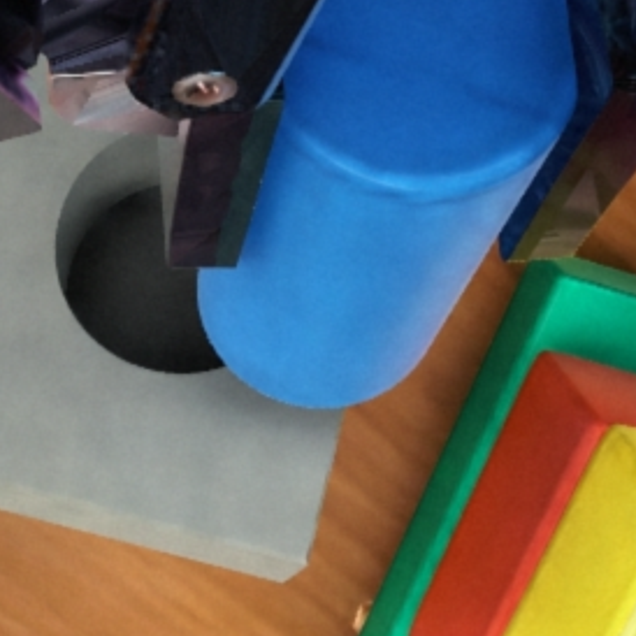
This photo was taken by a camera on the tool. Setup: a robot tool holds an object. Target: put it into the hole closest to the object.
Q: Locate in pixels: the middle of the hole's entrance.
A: (183, 245)
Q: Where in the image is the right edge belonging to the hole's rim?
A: (314, 244)
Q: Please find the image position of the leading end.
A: (317, 293)
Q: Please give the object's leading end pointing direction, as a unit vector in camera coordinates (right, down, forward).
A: [-0.02, 0.30, 0.95]
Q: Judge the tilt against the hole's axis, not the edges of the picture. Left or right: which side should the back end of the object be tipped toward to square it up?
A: Left
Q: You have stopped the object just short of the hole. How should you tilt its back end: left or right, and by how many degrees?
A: Left, 3.0°
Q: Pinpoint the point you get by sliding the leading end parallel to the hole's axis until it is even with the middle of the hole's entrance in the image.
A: (315, 299)
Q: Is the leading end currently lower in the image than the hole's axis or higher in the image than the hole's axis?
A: Lower
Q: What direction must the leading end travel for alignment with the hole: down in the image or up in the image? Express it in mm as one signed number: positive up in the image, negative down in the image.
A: 7.2
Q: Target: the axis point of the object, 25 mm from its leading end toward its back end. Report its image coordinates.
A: (352, 208)
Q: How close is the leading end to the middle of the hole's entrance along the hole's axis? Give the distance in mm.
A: 3.6 mm
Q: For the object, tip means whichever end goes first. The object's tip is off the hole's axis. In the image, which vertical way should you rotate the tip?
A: Up
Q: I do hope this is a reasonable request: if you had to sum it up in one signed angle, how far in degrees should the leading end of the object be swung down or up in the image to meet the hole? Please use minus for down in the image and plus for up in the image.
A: +7.9°
